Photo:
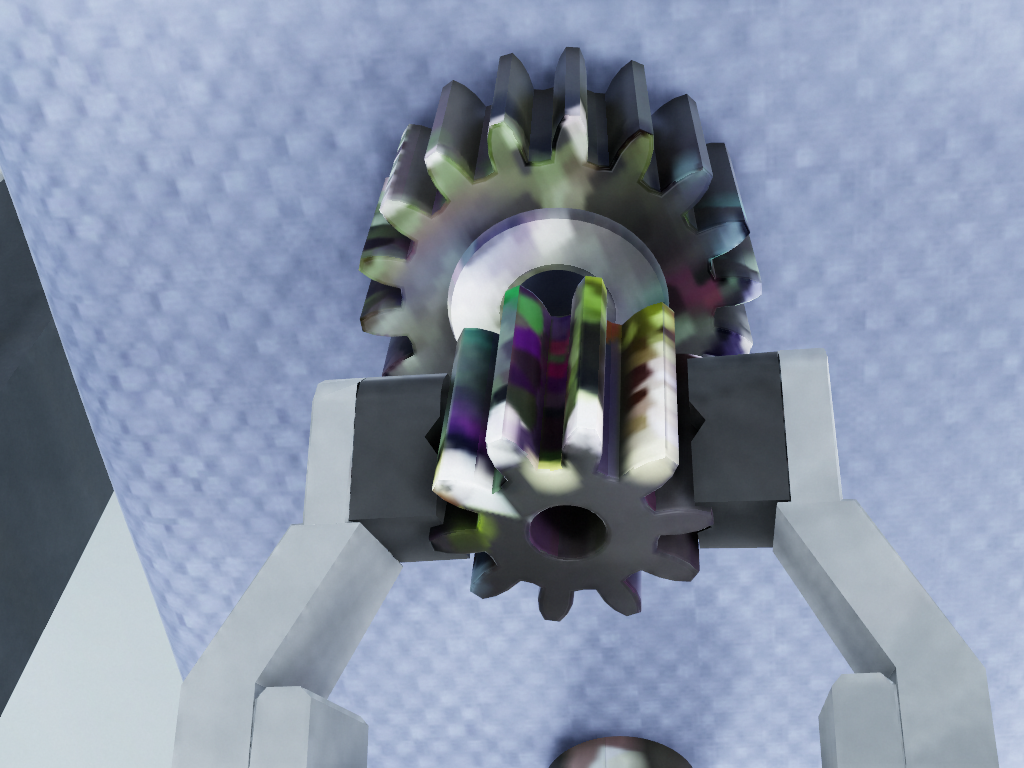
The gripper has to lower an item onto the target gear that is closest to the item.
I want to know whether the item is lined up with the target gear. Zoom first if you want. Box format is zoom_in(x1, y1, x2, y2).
zoom_in(320, 80, 870, 630)
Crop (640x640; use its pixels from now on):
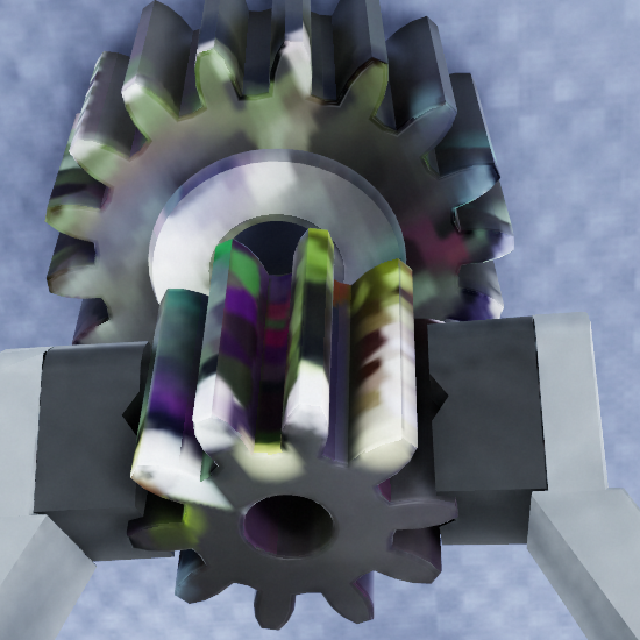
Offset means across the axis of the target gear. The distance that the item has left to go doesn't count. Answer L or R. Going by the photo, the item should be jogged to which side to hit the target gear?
L
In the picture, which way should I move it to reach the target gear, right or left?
left
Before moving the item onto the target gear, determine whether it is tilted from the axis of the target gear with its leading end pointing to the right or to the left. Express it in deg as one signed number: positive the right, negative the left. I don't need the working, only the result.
+2
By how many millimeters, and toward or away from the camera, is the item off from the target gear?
3.2 mm away from the camera.
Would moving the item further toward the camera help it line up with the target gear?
Yes
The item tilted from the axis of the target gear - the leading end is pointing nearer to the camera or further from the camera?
Nearer
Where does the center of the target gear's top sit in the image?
(276, 274)
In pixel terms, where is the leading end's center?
(299, 344)
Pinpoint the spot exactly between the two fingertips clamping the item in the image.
(293, 342)
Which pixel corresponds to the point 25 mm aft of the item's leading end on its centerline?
(288, 527)
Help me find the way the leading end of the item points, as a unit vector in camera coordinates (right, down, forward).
[0.08, -0.66, 0.75]
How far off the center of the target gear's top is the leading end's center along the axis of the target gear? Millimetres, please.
8.7 mm
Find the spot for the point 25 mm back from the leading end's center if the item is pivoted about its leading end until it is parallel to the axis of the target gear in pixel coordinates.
(299, 499)
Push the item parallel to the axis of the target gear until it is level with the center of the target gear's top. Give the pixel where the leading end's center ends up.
(299, 300)
